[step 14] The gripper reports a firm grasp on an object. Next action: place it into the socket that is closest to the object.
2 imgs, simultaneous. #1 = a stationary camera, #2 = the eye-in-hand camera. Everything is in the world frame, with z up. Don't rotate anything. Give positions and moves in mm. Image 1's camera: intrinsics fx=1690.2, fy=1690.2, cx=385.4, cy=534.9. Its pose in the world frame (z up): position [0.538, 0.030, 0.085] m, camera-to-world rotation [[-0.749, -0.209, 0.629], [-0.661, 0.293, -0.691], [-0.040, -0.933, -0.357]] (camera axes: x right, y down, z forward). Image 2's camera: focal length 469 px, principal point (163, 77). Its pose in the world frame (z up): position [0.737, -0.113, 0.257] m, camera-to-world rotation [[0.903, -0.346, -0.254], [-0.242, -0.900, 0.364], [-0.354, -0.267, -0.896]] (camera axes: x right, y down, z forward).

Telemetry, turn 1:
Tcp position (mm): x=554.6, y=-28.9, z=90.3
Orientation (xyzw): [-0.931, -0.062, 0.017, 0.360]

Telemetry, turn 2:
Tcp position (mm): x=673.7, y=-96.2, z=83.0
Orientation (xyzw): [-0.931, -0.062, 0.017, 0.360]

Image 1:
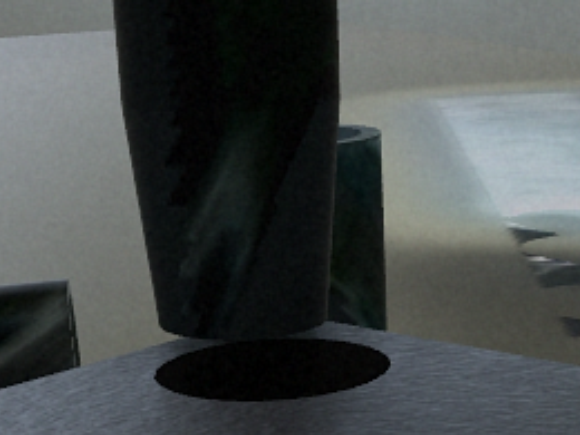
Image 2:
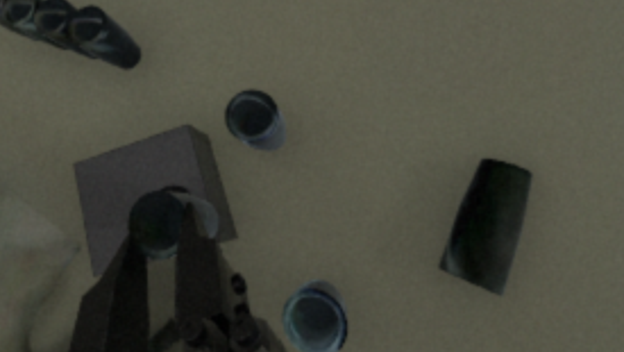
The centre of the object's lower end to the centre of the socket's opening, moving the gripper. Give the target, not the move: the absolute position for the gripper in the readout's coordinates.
x=662.0, y=-88.9, z=81.0
